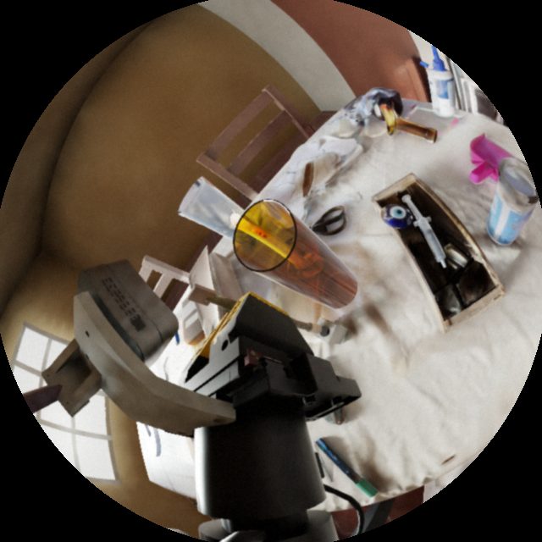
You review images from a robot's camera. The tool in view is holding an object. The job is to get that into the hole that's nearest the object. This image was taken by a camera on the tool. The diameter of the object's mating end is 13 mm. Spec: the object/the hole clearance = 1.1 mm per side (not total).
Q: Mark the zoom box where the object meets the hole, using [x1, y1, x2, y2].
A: [270, 290, 370, 390]
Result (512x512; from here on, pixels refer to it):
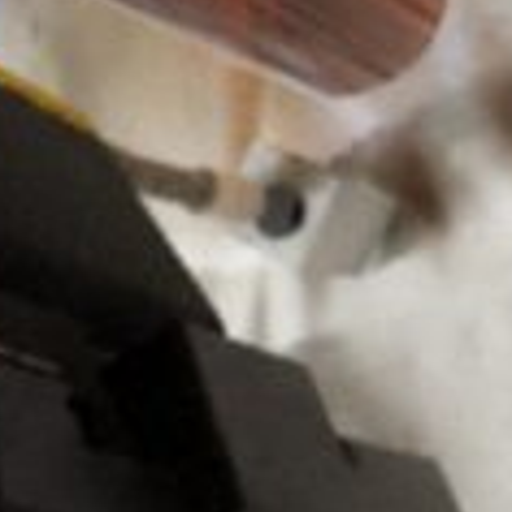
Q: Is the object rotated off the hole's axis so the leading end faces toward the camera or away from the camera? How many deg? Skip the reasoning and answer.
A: Toward, 2°
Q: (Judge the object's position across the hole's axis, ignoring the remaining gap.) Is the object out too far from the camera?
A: Yes
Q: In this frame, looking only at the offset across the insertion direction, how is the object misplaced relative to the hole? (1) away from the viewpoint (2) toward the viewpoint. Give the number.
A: 1
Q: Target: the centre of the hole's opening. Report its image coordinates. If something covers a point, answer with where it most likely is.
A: (279, 210)
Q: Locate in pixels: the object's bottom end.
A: (250, 203)
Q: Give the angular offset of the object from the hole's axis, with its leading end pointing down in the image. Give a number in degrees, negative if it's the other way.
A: 0
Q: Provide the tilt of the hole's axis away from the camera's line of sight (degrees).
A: 27°
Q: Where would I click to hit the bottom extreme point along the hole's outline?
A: (271, 239)
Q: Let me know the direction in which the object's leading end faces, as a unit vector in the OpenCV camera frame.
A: [0.68, 0.36, 0.64]
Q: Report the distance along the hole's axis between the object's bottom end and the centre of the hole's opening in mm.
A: Hard to tell from this far: about 0 to 17 mm. A closer look would help.
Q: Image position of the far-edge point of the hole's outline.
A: (253, 205)
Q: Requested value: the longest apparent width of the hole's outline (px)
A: 59 px
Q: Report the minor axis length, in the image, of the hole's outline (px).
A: 52 px
